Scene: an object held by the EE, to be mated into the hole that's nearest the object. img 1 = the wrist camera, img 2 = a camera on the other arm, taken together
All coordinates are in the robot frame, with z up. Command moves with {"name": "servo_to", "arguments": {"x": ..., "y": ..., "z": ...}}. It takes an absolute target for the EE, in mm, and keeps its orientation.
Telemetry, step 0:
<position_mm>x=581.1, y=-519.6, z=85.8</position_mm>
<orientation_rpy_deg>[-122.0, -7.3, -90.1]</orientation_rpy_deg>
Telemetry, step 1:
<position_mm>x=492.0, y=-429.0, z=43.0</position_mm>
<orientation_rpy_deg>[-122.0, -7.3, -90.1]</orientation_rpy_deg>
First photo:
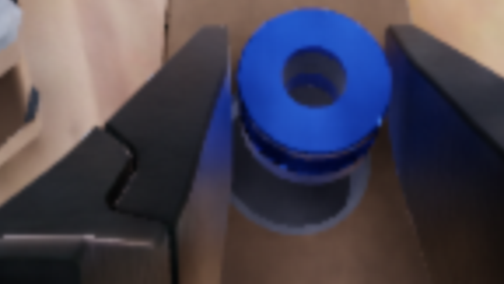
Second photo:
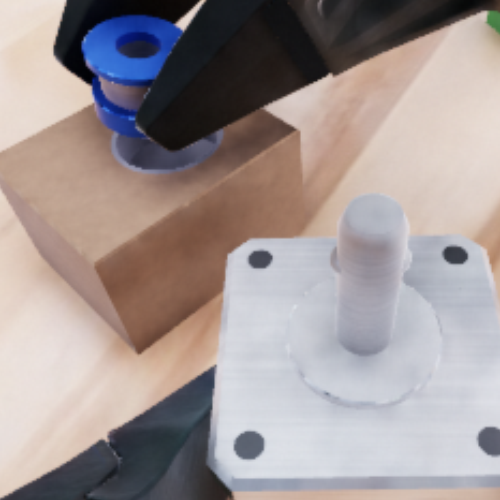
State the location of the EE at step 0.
x=581.1, y=-519.6, z=85.8
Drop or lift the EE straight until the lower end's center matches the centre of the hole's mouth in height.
{"name": "servo_to", "arguments": {"x": 492.0, "y": -429.0, "z": 34.8}}
